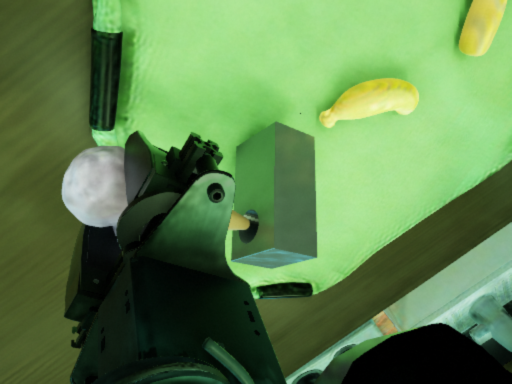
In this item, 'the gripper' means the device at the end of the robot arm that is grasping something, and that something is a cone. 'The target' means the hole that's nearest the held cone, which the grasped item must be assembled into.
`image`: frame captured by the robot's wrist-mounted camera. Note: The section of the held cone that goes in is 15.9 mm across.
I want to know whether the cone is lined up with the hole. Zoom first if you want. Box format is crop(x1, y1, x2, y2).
crop(210, 170, 310, 270)
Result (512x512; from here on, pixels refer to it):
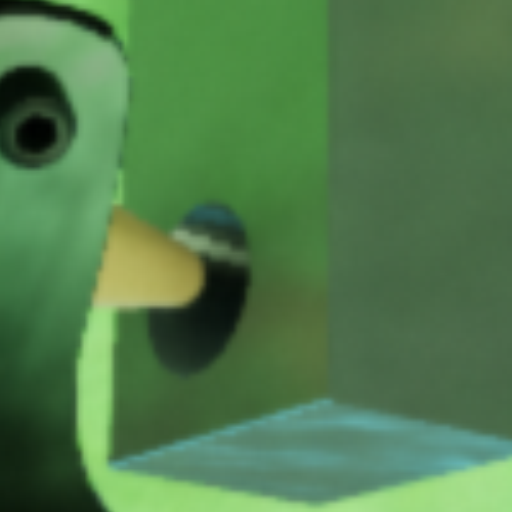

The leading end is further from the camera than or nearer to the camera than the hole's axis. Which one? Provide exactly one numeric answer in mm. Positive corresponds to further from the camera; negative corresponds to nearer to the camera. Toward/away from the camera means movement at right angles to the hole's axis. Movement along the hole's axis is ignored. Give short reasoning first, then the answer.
Leading end at (197, 281), hole at (197, 288)
Gap along the axis ≈ 2.5 mm
Pushed straight in, it lands at (217, 286)
Its miss has a component of 19.4 px nearer to the camera
Scale that way ≈ 5.38 px/mm
Offset = 19.4 / 5.38 = 3.6 mm
=> -3.6

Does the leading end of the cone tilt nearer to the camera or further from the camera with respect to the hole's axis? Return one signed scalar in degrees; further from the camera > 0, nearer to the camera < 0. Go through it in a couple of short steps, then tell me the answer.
If it were straight, the cone would be seen about 57° from end-on
It's seen about 54° from end-on
Its rear end leans 57 - 54 = 3° nearer to the camera, so its leading end points further from the camera
=> 3

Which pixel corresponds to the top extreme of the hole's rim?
(217, 201)

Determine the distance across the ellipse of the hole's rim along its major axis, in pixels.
178 px

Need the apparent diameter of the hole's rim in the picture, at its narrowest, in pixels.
96 px

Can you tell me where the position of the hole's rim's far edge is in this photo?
(151, 277)

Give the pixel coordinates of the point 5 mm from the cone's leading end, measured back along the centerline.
(157, 270)

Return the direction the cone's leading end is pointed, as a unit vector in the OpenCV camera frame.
[0.78, 0.25, 0.58]
